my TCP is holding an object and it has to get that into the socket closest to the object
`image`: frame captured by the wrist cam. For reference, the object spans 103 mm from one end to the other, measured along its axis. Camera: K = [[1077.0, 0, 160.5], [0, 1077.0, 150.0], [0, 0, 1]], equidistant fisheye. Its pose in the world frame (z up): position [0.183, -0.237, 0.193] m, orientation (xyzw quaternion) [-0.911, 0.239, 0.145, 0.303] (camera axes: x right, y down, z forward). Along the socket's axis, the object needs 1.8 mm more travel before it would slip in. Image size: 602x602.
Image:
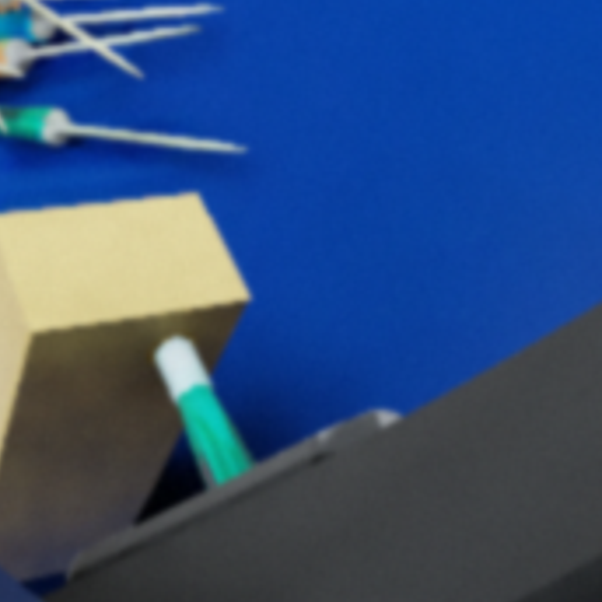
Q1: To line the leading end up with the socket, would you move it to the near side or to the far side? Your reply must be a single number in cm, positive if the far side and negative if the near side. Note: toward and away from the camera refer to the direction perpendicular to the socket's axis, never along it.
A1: +0.49
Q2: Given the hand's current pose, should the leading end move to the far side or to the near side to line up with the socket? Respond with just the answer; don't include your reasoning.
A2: far side
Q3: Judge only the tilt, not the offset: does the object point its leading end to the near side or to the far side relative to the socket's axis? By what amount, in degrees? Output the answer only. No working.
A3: near side, 3 degrees
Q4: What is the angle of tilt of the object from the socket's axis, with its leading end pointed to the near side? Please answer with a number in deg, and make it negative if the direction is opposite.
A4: +3
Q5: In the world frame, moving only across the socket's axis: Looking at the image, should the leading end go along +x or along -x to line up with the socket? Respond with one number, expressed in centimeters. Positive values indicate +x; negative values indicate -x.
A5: -0.13
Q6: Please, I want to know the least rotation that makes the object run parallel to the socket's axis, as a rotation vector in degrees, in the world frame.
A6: [-3, 0, 0]
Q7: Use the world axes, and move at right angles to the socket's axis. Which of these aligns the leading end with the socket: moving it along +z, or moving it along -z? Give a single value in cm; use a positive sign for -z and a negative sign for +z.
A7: +0.48
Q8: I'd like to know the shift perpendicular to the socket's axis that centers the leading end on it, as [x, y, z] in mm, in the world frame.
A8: [-1.3, 0.0, -4.8]
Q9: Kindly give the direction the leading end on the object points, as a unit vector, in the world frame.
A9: [0.00, 1.00, 0.06]
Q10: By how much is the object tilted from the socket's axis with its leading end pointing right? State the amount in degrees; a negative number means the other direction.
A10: -1
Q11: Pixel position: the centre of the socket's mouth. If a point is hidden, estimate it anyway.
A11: (171, 350)
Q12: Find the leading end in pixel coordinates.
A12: (170, 344)
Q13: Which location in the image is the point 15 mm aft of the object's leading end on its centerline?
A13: (214, 438)
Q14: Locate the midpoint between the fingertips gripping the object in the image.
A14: (288, 582)
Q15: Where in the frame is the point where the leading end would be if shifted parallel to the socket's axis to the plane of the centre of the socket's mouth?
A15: (165, 333)
